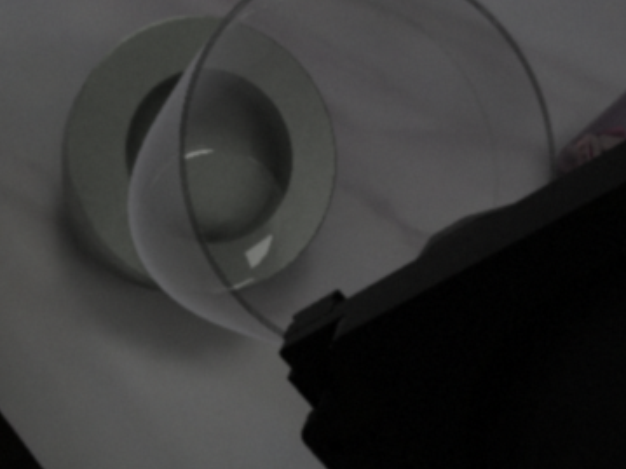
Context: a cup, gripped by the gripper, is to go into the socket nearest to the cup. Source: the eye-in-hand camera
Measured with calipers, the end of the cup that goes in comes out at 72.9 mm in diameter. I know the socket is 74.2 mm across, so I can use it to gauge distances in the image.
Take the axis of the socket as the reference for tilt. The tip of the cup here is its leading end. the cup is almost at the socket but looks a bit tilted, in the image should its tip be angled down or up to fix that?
its tip should be angled up.
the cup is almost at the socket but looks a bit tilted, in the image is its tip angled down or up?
its tip is angled down.
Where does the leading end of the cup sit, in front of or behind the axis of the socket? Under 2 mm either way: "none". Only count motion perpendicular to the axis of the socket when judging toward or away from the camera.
In front
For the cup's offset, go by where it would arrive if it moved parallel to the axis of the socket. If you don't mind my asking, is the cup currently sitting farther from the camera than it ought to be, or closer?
closer
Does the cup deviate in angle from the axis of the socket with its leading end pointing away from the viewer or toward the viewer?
Away
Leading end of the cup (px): (214, 218)
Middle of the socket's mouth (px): (212, 156)
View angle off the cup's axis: 13.6°
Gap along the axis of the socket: 8 mm
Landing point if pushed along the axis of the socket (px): (208, 218)
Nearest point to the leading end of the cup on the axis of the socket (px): (218, 154)
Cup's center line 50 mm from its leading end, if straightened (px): (256, 216)
